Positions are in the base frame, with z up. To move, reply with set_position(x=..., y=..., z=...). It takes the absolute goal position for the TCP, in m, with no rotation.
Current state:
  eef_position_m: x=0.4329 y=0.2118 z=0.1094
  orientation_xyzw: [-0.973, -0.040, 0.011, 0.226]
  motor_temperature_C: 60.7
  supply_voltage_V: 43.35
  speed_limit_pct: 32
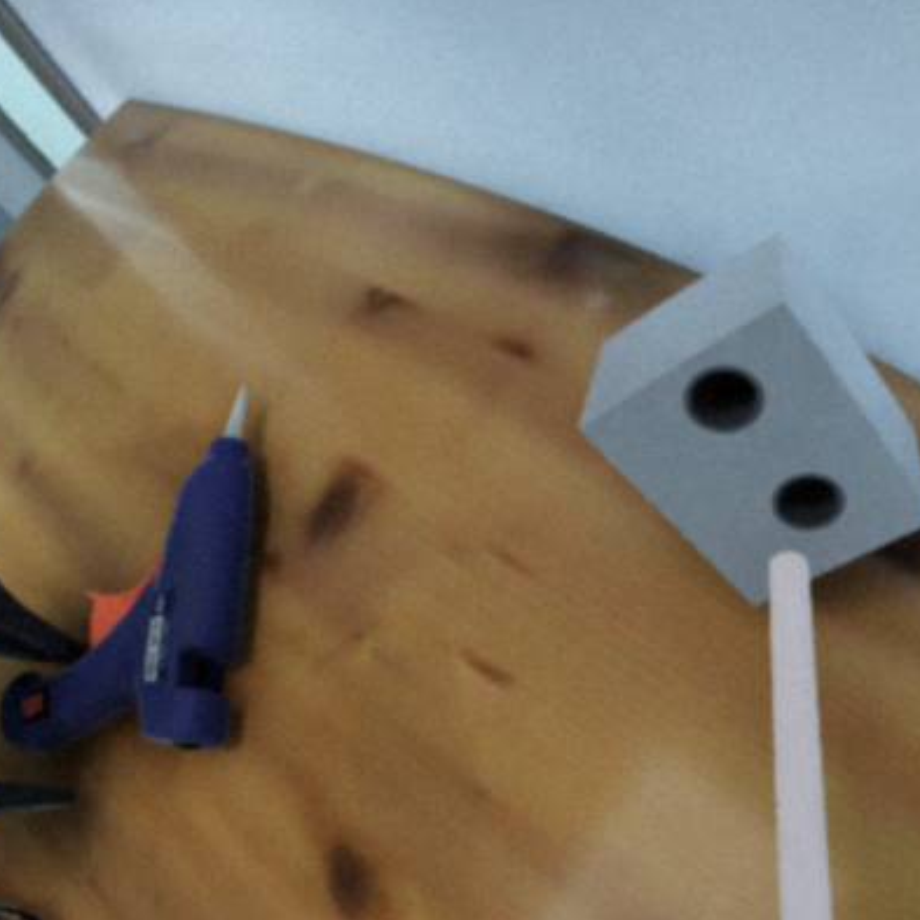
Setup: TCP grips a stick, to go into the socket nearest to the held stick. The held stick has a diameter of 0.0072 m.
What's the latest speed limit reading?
32%
